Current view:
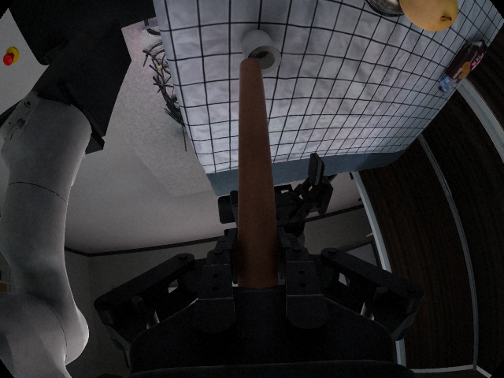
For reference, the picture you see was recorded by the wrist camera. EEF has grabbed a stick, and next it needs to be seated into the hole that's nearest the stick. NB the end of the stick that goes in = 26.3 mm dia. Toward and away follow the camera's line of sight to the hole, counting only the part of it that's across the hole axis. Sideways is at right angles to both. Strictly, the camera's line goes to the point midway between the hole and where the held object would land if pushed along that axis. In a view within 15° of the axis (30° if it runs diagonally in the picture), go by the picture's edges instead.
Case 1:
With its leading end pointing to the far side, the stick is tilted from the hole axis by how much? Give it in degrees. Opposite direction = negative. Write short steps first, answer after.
Leading end at [250, 66]
50 mm back along its center line: [251, 90]
If it were straight, that would be at [259, 89]
The difference has a component of 2.5 px to the near side
At about 0.72 px/mm, that's 2.5 / 0.72 = 3.5 mm
Its rear end leans asin(3.5 / 50) = 4° that way, so its leading end points to the far side
So: 4
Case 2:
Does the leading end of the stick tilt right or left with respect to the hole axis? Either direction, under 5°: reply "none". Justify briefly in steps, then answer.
Leading end at [250, 66]
50 mm back along its center line: [251, 90]
If it were straight, that would be at [259, 89]
The difference has a component of 7.5 px left
At about 0.95 px/mm, that's 7.5 / 0.95 = 7.9 mm
Its rear end leans asin(7.9 / 50) = 9° that way, so its leading end points right
So: right
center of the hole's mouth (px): [264, 60]
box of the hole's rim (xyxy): [253, 51, 275, 69]
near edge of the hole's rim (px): [260, 51]
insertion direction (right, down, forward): [-0.20, -0.89, 0.41]
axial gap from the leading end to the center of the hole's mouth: 2.7 mm
